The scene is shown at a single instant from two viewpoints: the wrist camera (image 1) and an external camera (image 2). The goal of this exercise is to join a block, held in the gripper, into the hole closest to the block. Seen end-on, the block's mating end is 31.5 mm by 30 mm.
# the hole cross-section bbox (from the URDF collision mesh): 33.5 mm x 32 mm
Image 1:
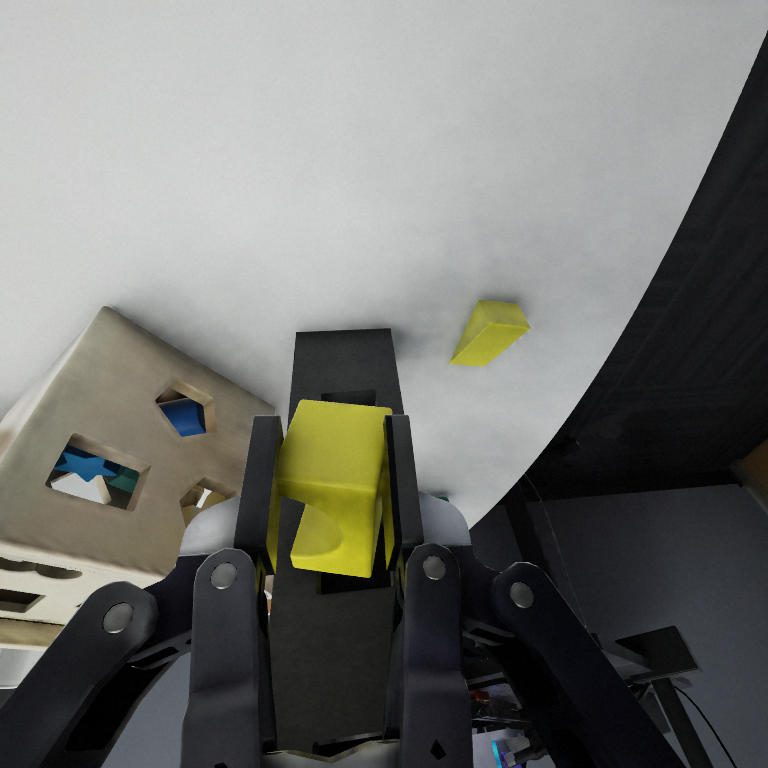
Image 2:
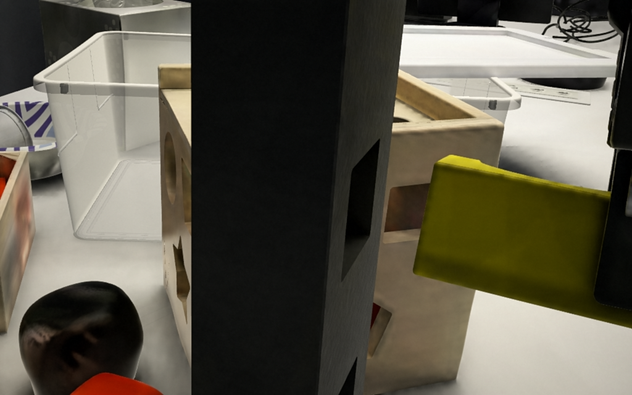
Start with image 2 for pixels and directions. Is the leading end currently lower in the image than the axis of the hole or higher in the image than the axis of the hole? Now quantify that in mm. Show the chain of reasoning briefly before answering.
Leading end at (430, 210), hole at (361, 207)
Gap along the axis ≈ 19.0 mm
Pushed straight in, it lands at (365, 199)
Its miss has a component of 9.4 px toward the top of the picture
Scale that way ≈ 3.47 px/mm
Offset = 9.4 / 3.47 = 2.7 mm
Final answer: higher, 2.7 mm

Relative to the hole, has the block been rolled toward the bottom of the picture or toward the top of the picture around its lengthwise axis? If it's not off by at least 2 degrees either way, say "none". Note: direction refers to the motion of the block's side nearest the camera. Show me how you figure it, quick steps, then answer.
Across its leading end, its midline runs from (420, 263) to (441, 156)
Matched to the hole, that would run from (422, 259) to (439, 158)
So it's rolled about 13° toward the top of the picture
Final answer: up

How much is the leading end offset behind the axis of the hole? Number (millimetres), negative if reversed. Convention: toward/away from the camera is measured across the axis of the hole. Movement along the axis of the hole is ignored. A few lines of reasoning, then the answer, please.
Image 2: leading end at (430, 210), hole at (361, 207)
Image 1: leading end at (341, 533), hole at (354, 549)
Let g be the gap along the axis, d the offset away from image 2's camera, and s the offset downward in image 2
s ≈ -2.7 mm
In image 2 it looks 19.5 mm out along the axis: 0.98 g + 0.21 d = 19.5
In image 1 it looks -4.8 mm across the axis (right is positive): -0.91 d + 0.42 s = -4.8
Solving: g = 19.0 mm, d = 4.0 mm
Final answer: 4.0

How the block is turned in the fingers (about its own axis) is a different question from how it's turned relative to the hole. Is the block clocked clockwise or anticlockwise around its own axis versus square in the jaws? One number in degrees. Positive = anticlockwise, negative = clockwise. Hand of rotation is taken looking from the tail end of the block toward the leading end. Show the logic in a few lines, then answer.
Across its leading end, its midline runs from (420, 263) to (441, 156)
Square in the fingers, that would run from (422, 259) to (439, 158)
So it's rolled about 13° clockwise
Final answer: -13

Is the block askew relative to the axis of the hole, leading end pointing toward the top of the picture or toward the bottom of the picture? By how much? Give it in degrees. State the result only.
up, 2 degrees

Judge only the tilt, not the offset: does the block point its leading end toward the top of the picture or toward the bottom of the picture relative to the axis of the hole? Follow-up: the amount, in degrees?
up, 2 degrees

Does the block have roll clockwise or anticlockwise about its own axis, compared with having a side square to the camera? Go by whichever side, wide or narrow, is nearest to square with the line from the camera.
anticlockwise
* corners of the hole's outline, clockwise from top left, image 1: (317, 516), (387, 511), (395, 587), (316, 594)
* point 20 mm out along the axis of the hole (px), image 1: (352, 529)
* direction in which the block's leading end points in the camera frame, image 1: [-0.03, 0.71, 0.70]
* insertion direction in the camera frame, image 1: [-0.02, 0.69, 0.72]
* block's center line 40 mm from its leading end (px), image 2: (578, 242)
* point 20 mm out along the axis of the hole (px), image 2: (430, 220)
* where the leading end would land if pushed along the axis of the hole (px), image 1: (343, 553)
